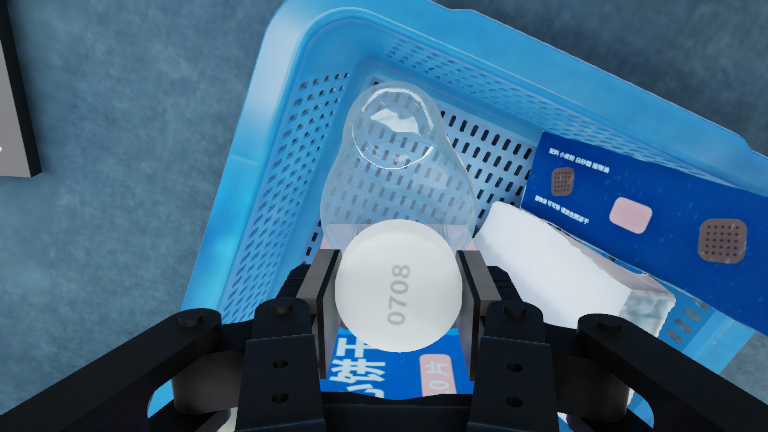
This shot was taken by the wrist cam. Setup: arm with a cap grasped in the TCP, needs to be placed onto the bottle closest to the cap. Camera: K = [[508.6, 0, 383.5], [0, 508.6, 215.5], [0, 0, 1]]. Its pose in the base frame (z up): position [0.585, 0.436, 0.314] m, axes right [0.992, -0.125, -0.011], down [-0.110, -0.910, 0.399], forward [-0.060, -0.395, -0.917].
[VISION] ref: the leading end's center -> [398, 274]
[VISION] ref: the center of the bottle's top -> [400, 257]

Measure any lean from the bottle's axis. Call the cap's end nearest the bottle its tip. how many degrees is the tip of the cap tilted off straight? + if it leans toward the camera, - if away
-9.9°
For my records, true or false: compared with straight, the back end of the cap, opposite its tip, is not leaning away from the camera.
True
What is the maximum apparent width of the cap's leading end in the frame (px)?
117
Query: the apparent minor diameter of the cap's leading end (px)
110
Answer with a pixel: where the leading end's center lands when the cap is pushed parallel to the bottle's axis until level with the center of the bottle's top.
[398, 264]
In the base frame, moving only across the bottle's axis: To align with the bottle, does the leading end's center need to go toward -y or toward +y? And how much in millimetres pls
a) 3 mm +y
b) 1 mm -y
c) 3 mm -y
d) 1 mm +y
a
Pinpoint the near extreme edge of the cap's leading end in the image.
[396, 218]
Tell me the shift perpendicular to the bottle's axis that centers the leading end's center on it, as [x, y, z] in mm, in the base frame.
[1.0, 2.6, 0.0]
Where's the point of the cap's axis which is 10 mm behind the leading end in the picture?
[398, 286]
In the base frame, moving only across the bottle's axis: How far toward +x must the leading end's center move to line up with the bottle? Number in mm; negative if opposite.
1
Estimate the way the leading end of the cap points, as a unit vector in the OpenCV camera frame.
[0.03, -0.24, 0.97]
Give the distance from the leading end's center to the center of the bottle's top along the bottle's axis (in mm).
6
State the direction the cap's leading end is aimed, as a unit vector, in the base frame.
[-0.01, -0.17, -0.99]
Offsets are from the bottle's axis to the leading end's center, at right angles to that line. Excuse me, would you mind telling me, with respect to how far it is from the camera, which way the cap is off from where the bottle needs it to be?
Too far from the camera
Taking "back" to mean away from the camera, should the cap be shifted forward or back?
forward
